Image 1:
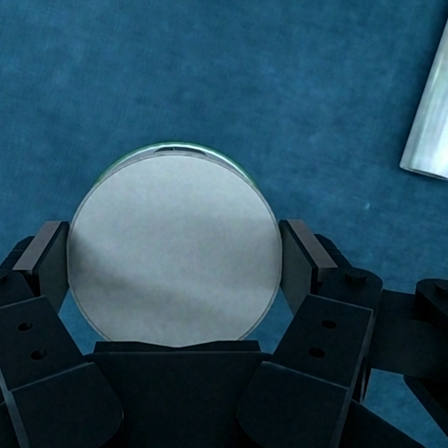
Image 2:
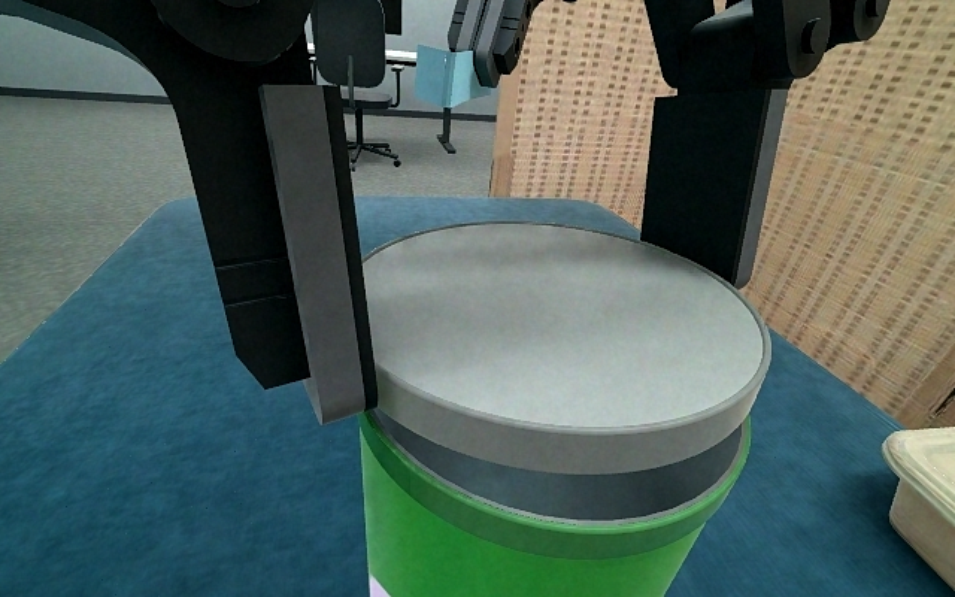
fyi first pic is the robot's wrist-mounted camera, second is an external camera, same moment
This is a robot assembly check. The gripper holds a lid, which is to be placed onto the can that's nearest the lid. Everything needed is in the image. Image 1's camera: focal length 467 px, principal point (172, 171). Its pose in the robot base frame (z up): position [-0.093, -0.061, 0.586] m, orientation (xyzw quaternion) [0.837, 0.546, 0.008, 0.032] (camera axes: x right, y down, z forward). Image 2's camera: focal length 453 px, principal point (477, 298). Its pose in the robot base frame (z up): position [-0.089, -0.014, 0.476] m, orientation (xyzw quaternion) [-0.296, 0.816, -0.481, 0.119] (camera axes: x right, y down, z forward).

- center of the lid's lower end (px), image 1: (174, 254)
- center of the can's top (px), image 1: (174, 240)
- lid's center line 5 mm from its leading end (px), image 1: (174, 259)
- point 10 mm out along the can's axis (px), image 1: (174, 246)
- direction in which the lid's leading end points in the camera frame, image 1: [0.00, -0.12, 0.99]
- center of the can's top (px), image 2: (546, 352)
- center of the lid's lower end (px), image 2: (539, 318)
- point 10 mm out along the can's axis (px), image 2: (556, 305)
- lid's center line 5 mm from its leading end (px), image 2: (542, 294)
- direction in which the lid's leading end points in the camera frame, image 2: [-0.04, 0.88, 0.47]
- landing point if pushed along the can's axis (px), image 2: (535, 341)
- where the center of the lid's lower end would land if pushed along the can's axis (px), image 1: (174, 250)
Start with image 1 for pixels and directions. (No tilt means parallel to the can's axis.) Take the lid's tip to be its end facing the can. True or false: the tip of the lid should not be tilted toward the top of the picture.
True
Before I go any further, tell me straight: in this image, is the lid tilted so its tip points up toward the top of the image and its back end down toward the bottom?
Yes
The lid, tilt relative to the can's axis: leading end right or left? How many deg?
left, 1 degree
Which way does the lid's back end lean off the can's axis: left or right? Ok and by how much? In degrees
right, 1 degree
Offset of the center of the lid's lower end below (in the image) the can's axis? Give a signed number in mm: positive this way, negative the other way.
+4
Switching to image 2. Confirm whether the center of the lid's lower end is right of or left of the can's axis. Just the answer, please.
left
